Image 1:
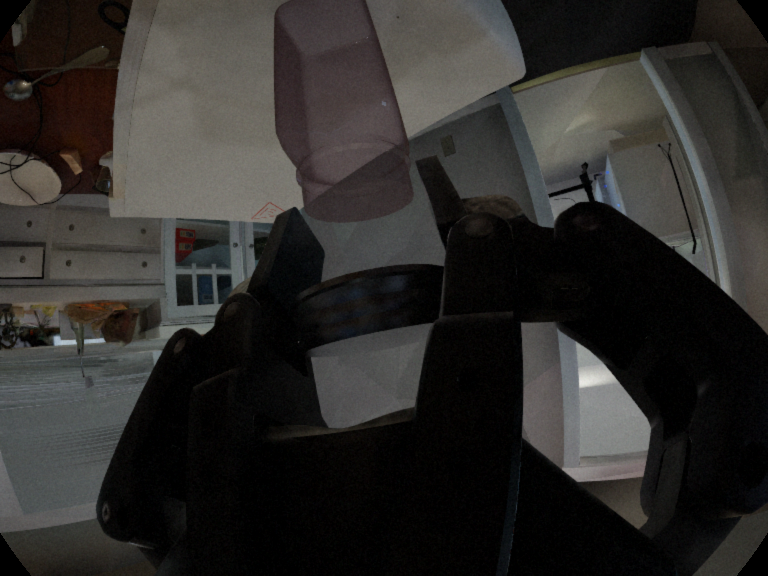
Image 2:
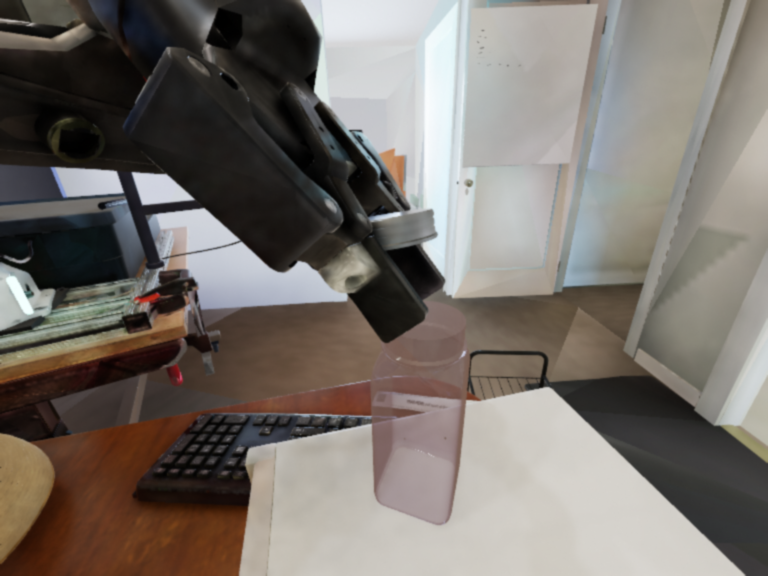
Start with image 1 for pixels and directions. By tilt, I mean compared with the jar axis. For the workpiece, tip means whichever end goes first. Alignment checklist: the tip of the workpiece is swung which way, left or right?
left
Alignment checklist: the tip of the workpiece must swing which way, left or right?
right
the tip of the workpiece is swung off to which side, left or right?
left
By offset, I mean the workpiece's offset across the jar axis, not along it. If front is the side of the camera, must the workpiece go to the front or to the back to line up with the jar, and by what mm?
To the back, 18.7 mm.
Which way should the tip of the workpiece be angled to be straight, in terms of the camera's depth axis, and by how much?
Toward the camera, 10°
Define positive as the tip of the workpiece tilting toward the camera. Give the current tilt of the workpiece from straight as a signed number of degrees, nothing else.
-10
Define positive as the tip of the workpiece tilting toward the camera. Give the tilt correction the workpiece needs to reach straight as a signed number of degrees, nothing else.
10
